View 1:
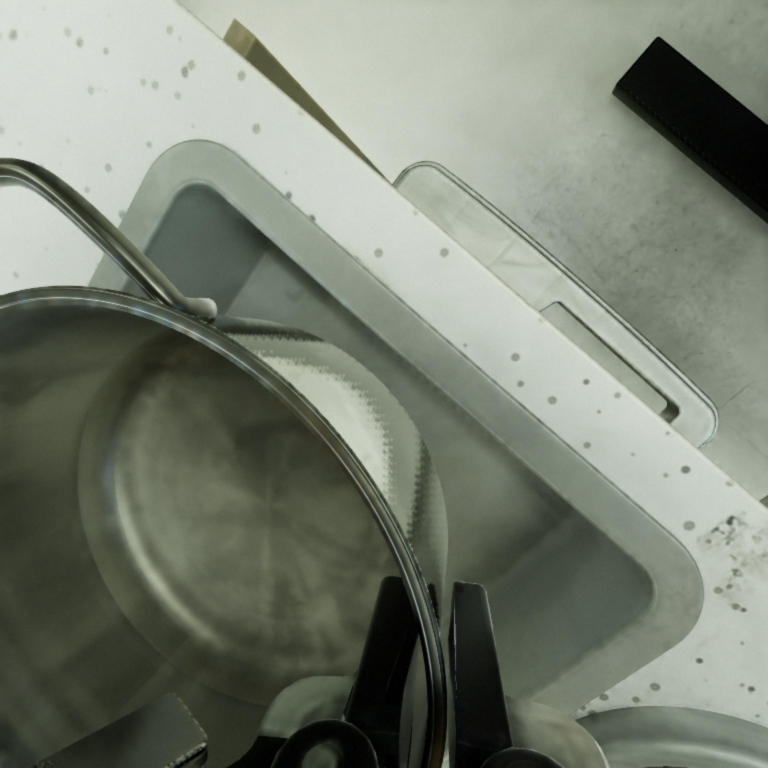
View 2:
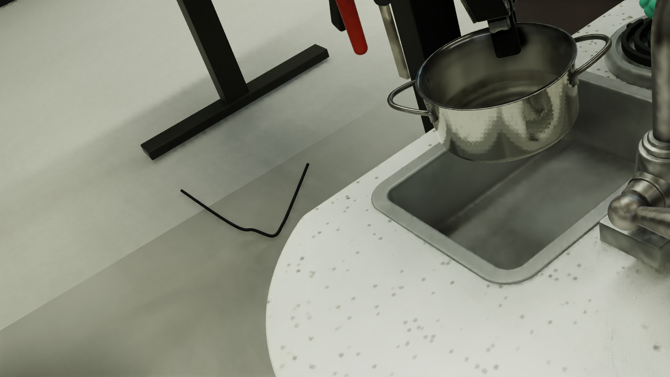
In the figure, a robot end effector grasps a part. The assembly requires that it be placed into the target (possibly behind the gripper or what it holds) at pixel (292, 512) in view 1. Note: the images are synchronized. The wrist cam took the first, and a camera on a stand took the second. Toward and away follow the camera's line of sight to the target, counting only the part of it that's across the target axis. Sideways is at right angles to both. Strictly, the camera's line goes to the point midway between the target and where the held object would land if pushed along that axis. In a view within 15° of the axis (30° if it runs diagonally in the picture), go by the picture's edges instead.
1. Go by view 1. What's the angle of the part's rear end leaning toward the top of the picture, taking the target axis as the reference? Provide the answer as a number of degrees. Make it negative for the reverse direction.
+1
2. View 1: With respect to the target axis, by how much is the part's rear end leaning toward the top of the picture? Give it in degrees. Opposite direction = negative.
+1
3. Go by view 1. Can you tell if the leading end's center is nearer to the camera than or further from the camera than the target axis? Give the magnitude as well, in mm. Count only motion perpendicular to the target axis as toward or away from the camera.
20 mm nearer
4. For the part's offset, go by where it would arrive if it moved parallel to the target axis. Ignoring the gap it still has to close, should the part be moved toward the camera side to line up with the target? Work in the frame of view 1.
No
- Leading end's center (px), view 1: [268, 502]
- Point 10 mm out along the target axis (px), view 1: [280, 524]
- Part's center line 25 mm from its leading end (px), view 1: [220, 541]
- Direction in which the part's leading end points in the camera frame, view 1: [0.26, -0.16, 0.95]
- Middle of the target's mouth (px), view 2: [536, 158]
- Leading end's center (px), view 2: [507, 125]
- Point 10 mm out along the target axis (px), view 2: [535, 149]
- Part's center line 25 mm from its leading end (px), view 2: [502, 100]
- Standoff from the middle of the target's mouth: 32 mm
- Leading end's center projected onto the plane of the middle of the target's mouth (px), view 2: [513, 154]
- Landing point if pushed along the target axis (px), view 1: [308, 466]
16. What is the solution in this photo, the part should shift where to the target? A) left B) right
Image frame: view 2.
B
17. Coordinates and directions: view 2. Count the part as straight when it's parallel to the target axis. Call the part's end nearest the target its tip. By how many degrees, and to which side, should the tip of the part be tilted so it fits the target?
2° to the left
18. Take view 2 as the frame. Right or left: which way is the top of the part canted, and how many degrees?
Left, 2 degrees
